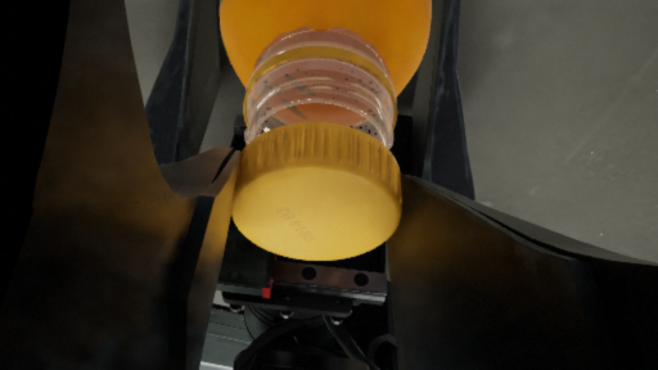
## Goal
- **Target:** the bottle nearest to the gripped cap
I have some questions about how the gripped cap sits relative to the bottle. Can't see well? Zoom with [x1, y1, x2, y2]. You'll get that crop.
[190, 20, 460, 290]
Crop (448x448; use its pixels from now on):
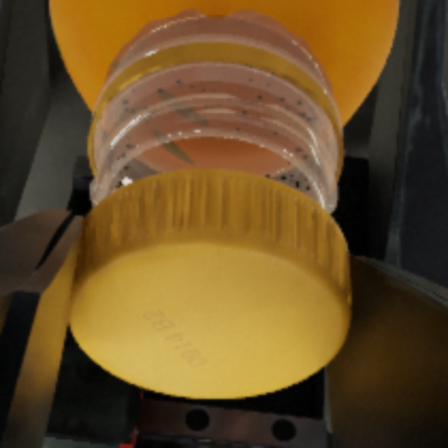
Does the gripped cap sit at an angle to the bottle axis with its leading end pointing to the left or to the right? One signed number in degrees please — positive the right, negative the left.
0
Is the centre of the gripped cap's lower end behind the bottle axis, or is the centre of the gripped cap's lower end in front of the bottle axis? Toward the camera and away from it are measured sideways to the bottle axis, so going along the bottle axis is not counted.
behind
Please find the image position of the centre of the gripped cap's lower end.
(211, 264)
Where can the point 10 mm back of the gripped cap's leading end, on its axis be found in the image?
(208, 319)
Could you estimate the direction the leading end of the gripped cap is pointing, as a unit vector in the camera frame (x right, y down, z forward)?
[0.02, -0.79, 0.62]
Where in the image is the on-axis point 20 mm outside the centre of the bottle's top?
(206, 328)
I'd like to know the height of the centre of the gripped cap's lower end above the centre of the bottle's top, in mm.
4.6
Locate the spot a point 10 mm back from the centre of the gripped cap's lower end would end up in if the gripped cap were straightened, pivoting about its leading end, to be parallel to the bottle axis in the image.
(208, 318)
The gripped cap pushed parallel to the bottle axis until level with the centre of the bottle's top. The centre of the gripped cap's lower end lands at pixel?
(212, 240)
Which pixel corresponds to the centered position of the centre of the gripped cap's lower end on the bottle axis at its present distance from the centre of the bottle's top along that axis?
(211, 241)
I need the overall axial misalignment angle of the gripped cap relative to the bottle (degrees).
1
